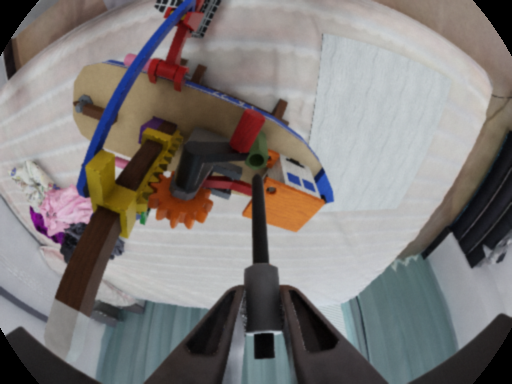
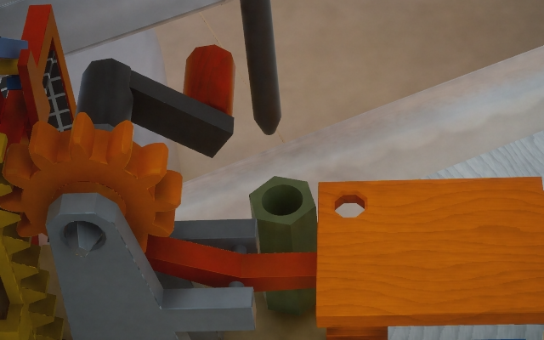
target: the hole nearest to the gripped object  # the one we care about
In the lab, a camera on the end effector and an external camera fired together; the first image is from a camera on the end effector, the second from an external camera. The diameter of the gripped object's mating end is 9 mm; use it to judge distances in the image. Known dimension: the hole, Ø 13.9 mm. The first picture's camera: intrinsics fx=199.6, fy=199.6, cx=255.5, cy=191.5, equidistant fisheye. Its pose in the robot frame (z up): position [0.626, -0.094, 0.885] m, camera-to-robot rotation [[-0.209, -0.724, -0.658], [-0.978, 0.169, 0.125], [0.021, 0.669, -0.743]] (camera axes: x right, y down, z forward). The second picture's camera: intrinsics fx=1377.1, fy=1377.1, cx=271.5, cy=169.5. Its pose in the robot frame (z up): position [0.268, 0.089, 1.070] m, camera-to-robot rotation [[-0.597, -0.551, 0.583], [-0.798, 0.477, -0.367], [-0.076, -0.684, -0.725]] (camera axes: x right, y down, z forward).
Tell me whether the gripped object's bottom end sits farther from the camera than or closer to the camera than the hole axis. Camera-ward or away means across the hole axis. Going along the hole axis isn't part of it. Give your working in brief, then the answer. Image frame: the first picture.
The first picture: leading end at (257, 175), hole at (256, 160)
The second picture: leading end at (269, 131), hole at (282, 200)
Let g be the gap along the axis, d the offset away from the first picture's camera, and s the offset to the right in the first picture
s ≈ 0.0 mm
In the first picture it looks 11.7 mm out along the axis: 0.54 g + 0.84 d = 11.7
In the second picture it looks 22.4 mm out along the axis: 0.67 g - 0.68 d + 0.29 s = 22.4
Solving: g = 28.8 mm, d = -4.6 mm
=> Closer
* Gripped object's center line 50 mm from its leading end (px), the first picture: (259, 225)
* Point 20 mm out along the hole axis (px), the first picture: (257, 173)
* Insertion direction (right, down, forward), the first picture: [-0.02, -0.67, 0.74]
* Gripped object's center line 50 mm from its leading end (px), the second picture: (256, 11)
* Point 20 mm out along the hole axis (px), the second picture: (277, 158)
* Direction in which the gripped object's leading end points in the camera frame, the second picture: [0.07, 0.69, 0.72]
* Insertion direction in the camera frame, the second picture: [0.08, 0.68, 0.73]
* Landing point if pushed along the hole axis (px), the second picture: (275, 191)
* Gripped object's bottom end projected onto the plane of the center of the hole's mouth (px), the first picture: (256, 156)
